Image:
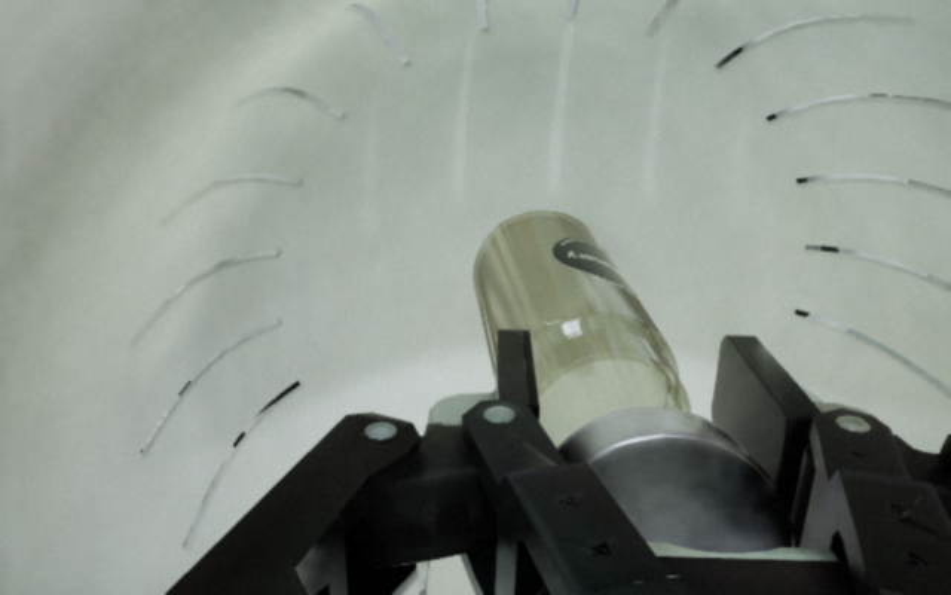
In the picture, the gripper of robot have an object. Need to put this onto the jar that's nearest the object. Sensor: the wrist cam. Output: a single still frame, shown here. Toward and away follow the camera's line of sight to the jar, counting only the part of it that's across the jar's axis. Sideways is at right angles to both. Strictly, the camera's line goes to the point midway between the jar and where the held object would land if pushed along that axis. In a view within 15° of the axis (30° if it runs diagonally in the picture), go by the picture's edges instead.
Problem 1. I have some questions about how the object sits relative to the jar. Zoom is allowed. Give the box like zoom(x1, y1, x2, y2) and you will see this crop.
zoom(460, 245, 810, 595)
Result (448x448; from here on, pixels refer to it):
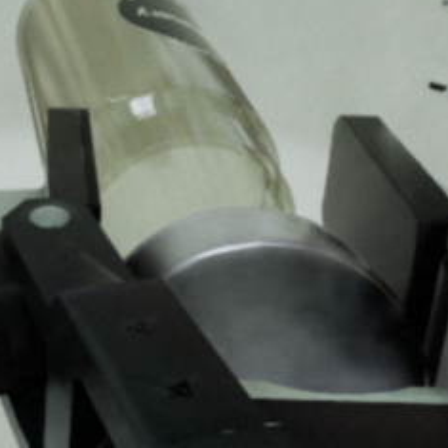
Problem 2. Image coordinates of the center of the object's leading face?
[238, 355]
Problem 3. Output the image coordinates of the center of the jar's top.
[186, 235]
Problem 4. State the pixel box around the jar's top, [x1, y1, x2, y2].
[75, 139, 296, 325]
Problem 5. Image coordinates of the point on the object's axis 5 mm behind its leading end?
[246, 371]
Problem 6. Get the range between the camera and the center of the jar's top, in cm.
17.5 cm
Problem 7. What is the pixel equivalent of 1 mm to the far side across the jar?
4.7
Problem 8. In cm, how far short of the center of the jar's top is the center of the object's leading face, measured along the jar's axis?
3.05 cm
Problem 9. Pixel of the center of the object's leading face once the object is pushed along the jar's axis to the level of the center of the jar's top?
[186, 233]
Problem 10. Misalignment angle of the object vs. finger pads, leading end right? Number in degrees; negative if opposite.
-0.6
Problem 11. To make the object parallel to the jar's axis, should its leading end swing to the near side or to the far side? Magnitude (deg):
Near side, 16.6°
